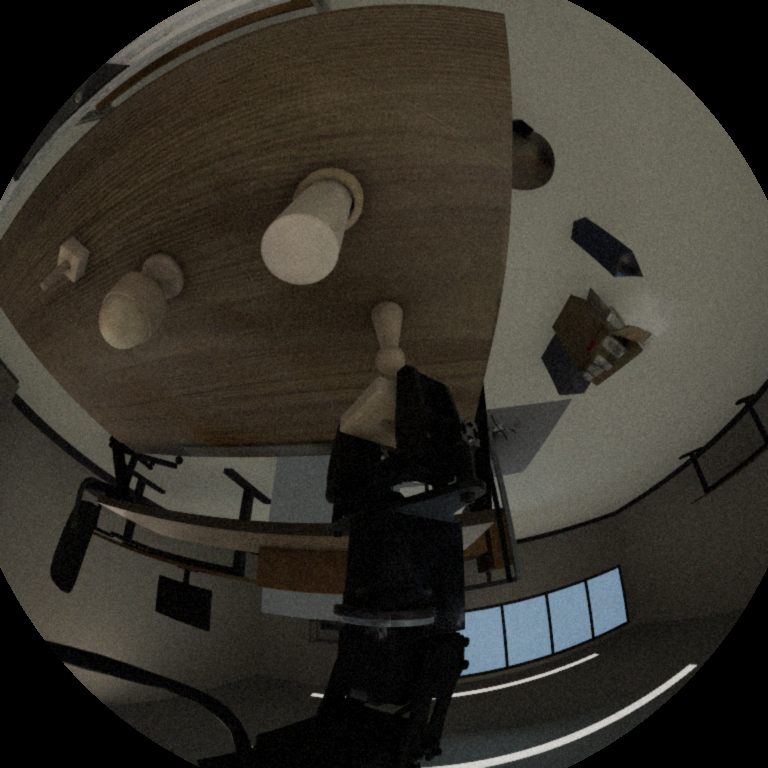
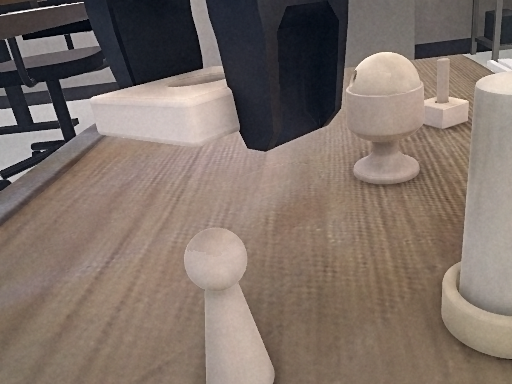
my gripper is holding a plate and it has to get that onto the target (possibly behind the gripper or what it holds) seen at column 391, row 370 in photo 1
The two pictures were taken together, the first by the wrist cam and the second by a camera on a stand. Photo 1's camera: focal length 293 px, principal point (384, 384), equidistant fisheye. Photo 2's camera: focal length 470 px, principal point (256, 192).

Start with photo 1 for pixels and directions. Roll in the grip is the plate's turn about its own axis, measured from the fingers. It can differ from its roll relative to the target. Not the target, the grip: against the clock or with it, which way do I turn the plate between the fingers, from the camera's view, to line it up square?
with
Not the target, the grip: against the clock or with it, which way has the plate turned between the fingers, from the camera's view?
against
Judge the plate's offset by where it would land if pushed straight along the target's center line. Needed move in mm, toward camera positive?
-6.6 mm
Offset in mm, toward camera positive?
6.6 mm
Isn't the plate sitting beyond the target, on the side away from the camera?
No
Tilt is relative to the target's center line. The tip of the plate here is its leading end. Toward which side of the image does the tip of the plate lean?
Right
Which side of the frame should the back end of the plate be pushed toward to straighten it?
Right
